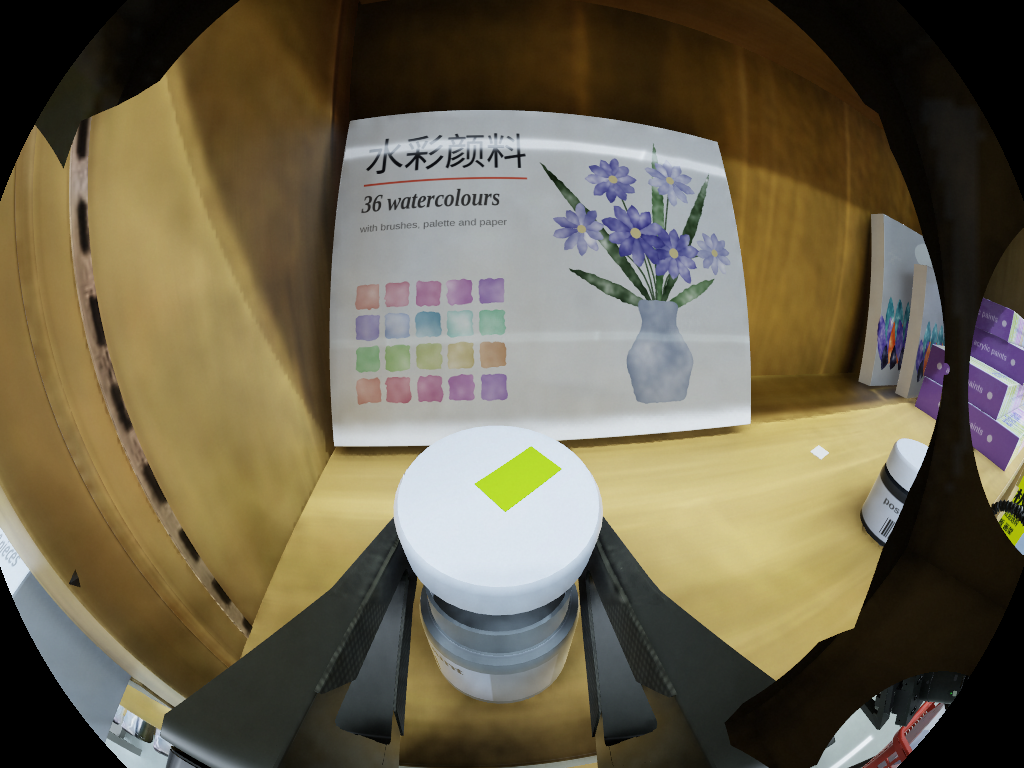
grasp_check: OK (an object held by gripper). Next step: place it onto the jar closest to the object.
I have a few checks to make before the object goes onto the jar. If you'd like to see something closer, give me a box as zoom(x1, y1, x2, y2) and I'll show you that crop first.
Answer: zoom(370, 360, 700, 690)
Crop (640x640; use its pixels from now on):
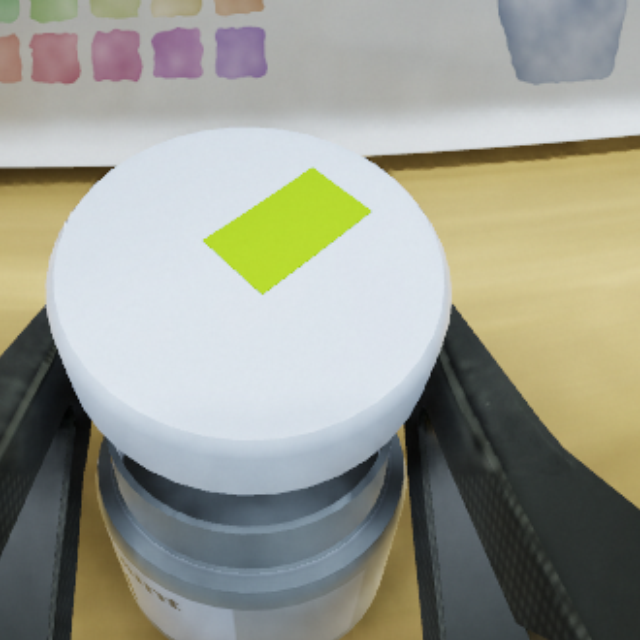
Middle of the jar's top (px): (248,409)
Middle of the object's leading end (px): (248,324)
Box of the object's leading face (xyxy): [65, 190, 430, 497]
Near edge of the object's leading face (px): (253,497)
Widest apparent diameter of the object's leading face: 365 px
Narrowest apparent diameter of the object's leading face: 305 px

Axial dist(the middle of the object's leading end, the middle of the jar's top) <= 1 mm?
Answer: No
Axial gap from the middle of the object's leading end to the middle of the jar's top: 17.0 mm
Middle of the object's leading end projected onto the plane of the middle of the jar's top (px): (250,405)

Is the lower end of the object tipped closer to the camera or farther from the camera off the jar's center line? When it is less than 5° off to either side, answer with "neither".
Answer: Farther

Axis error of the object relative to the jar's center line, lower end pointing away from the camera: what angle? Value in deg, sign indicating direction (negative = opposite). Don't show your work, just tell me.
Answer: 12

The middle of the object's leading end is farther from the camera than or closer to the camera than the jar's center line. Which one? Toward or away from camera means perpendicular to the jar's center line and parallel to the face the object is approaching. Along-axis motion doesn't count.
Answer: Farther

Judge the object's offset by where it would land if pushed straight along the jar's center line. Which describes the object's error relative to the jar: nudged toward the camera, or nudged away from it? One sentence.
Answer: It's nudged away from the camera.
